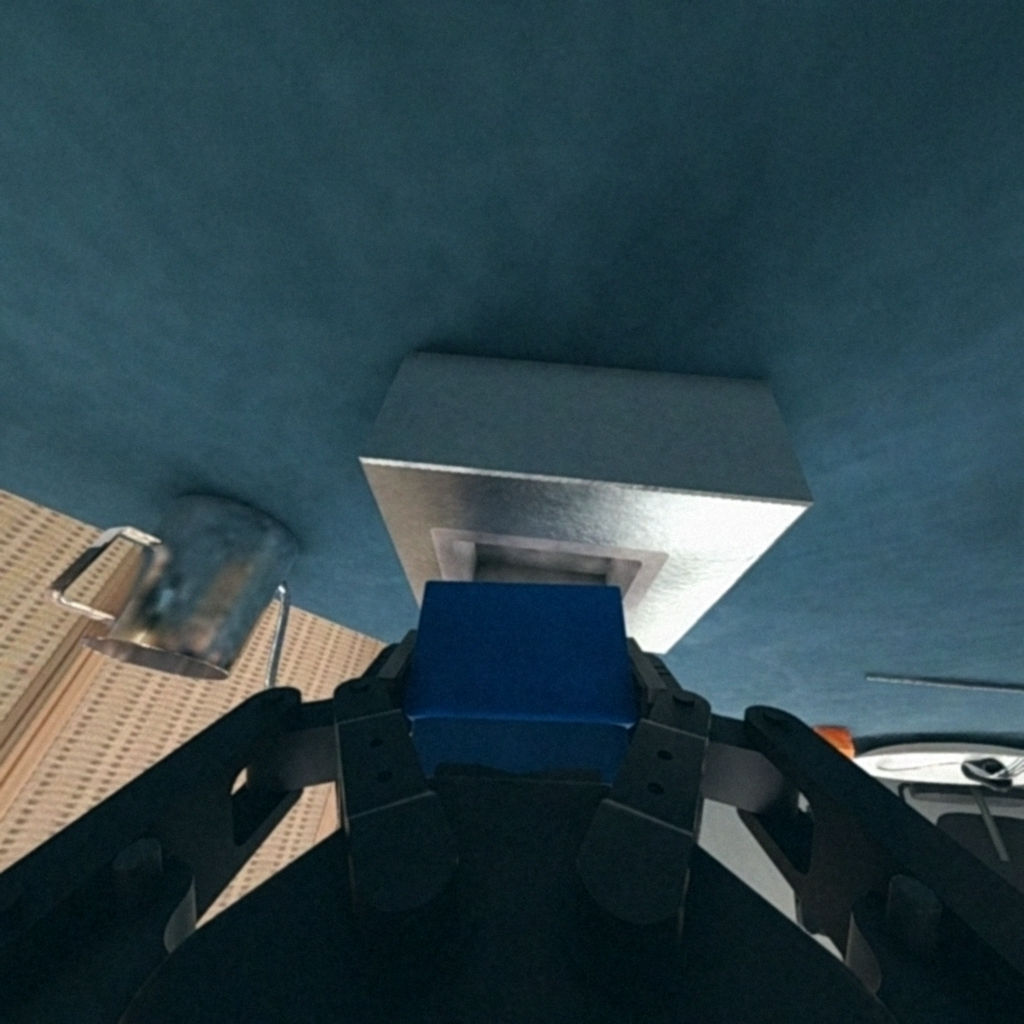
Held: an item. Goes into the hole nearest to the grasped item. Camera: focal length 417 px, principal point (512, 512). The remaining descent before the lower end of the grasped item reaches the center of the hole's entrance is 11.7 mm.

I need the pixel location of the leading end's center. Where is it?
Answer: (521, 619)

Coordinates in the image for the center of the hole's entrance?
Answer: (540, 592)

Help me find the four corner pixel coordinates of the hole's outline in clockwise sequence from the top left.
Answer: (451, 540), (644, 561), (605, 631), (466, 614)

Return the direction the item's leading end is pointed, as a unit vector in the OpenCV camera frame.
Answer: [0.03, -0.81, 0.58]

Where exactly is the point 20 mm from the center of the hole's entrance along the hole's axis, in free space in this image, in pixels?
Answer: (535, 642)

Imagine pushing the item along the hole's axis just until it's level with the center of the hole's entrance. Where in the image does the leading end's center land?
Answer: (524, 591)

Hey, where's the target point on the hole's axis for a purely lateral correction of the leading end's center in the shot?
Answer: (537, 620)

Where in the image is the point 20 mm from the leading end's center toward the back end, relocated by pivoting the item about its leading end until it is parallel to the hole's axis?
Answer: (515, 673)

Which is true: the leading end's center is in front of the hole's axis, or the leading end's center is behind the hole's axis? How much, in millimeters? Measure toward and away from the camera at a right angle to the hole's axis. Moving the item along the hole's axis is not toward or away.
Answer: 1 mm behind

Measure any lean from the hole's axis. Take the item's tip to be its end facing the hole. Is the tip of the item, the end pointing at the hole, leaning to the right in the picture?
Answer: No

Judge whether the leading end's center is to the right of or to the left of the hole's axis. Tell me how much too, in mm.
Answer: 6 mm left

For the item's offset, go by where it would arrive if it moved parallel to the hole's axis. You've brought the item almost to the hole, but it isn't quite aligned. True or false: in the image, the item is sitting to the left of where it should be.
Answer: True
